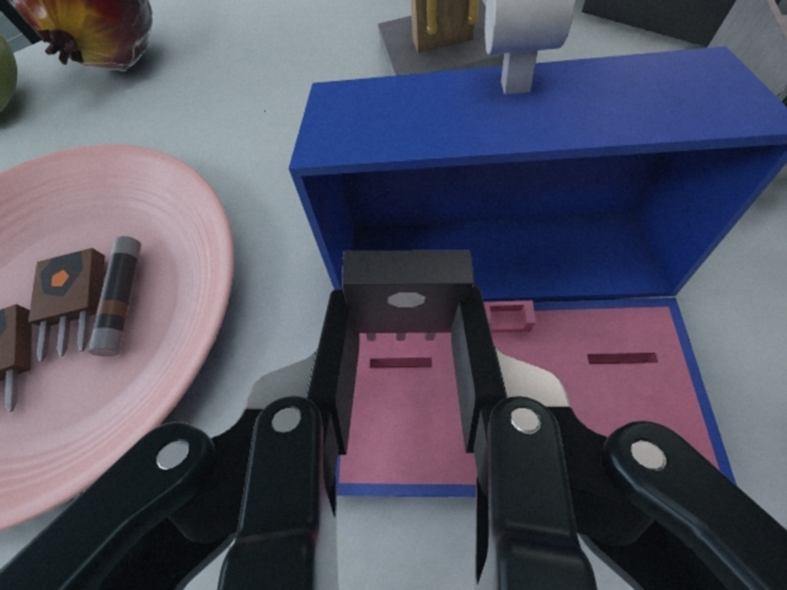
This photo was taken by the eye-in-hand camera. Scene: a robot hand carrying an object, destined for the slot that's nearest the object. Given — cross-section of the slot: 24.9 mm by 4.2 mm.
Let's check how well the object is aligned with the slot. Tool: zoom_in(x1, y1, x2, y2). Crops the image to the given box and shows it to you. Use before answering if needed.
zoom_in(290, 240, 460, 410)
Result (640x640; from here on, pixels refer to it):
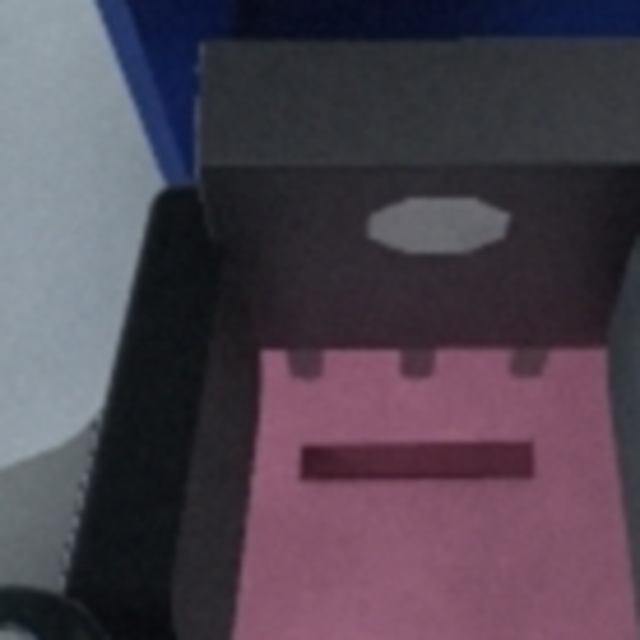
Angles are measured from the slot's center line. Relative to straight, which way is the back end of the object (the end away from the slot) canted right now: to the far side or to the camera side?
Camera side
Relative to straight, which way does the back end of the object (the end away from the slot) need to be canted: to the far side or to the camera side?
Far side
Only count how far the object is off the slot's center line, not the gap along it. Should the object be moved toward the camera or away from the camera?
toward the camera
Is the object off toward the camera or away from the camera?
away from the camera
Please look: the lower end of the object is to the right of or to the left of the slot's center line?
Right
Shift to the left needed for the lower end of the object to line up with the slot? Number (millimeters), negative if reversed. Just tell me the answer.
2.4
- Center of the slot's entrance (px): (415, 460)
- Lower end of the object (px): (414, 374)
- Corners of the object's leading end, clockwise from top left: (299, 365), (529, 364), (530, 383), (298, 384)
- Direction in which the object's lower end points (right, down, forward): [-0.02, 0.41, 0.91]
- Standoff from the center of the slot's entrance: 20.5 mm
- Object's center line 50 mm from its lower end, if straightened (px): (346, 122)
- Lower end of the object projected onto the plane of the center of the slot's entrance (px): (431, 436)
